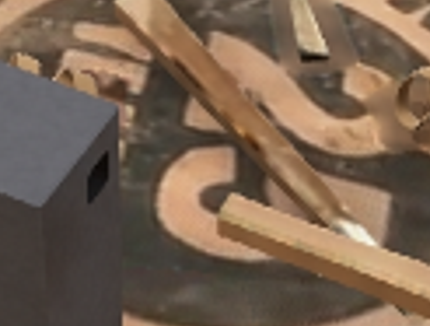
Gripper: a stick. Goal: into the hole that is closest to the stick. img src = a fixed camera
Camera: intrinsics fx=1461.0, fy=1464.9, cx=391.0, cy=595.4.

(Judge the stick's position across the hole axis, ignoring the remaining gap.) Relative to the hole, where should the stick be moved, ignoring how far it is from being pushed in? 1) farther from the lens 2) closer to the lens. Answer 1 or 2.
1

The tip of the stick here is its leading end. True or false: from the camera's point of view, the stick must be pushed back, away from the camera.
True

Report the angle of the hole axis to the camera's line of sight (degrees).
70°

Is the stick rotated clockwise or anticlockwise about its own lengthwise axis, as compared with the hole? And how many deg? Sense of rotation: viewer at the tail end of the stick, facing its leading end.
Can't tell exactly from this view: probably between 29° clockwise and 6° anticlockwise. I'd look again from closer, or from another side.

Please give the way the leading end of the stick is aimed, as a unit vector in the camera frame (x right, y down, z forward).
[-0.92, -0.37, 0.09]

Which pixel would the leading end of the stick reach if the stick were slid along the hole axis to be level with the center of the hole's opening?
[80, 159]

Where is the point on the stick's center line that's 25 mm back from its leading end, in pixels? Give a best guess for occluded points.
[402, 281]

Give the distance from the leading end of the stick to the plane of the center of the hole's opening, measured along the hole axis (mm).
20.7 mm

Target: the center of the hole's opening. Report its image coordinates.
[98, 177]

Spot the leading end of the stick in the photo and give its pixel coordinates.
[225, 214]
